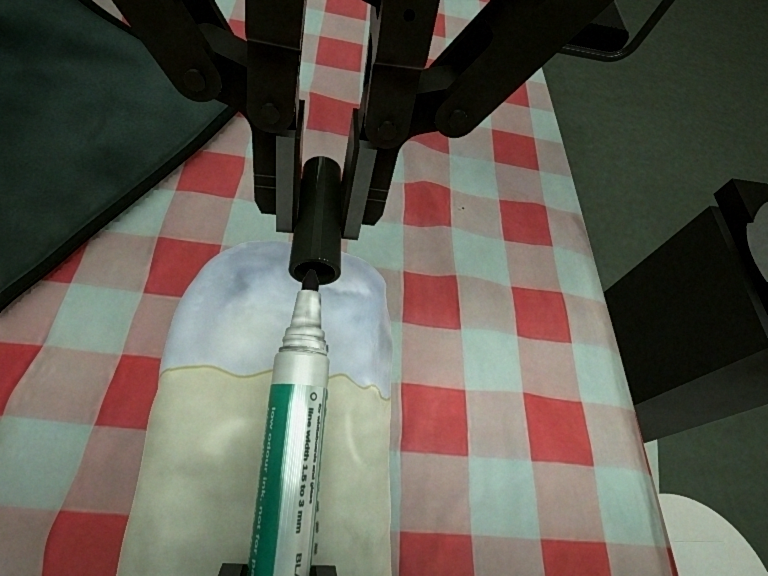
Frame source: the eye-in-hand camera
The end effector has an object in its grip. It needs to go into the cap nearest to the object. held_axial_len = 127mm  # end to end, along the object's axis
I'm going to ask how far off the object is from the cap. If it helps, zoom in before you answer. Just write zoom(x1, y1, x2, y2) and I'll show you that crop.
zoom(230, 200, 390, 360)
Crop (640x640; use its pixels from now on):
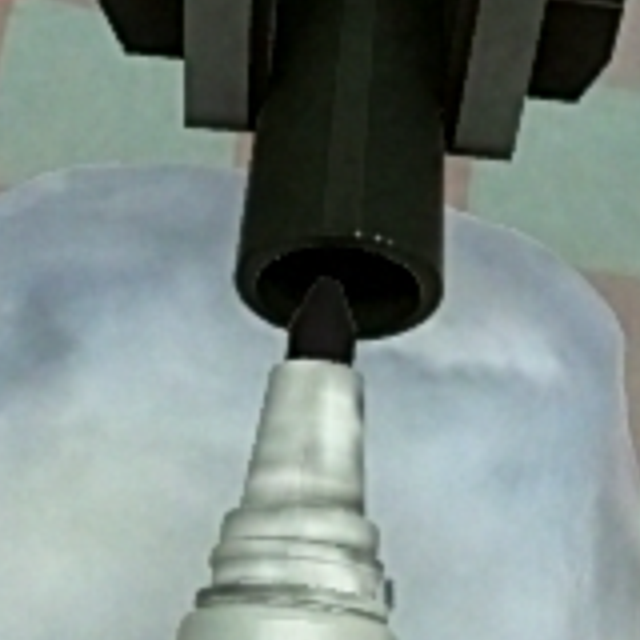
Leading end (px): (328, 279)
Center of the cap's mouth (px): (339, 291)
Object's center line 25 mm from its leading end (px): (293, 603)
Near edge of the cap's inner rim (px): (342, 248)
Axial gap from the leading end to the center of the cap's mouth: 1.1 mm
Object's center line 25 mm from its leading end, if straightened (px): (305, 584)
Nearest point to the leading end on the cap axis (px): (338, 304)
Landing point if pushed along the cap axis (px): (329, 267)
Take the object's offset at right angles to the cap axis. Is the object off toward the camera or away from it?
toward
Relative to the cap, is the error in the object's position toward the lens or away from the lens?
Toward the lens
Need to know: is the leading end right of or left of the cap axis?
Left
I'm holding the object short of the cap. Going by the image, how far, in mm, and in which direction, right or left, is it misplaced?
0.9 mm, left
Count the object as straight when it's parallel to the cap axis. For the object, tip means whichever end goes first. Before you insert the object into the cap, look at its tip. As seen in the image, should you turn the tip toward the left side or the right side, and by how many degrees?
The left side, 1.8 degrees
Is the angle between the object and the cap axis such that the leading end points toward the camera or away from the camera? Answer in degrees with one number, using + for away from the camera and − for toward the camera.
-11.3
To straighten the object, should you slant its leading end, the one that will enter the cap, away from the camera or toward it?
away
